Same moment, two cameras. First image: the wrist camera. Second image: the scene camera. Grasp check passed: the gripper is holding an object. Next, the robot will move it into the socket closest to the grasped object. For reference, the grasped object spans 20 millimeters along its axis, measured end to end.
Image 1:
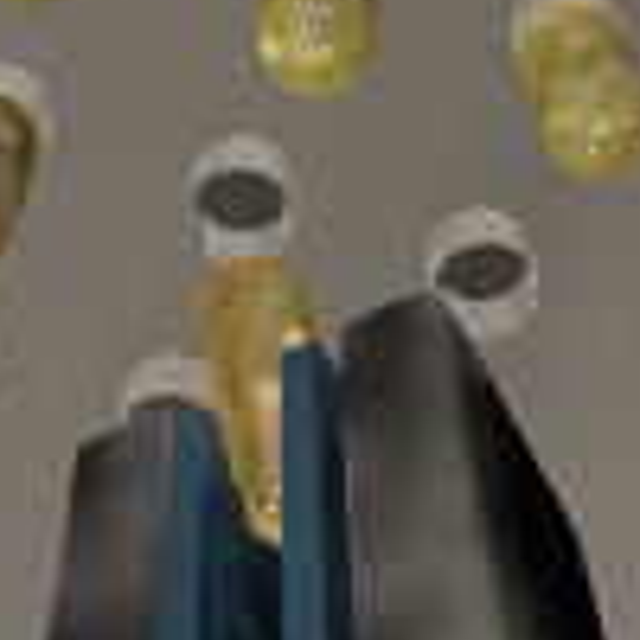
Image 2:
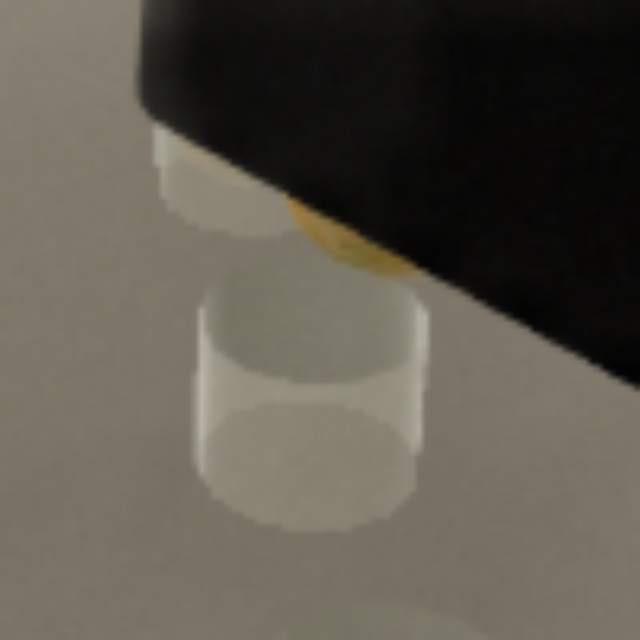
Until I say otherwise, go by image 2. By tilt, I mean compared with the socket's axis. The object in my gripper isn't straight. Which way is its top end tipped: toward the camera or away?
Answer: Toward the camera.
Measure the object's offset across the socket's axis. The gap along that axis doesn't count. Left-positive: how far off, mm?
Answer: -1.0 mm
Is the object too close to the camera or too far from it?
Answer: Too close
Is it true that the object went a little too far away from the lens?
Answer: No
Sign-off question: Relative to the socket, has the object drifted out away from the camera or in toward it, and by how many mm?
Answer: In toward the camera, 1.4 mm
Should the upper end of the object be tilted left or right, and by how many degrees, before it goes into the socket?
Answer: Left, 19.1 degrees
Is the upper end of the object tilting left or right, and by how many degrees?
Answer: Right, 19.1 degrees
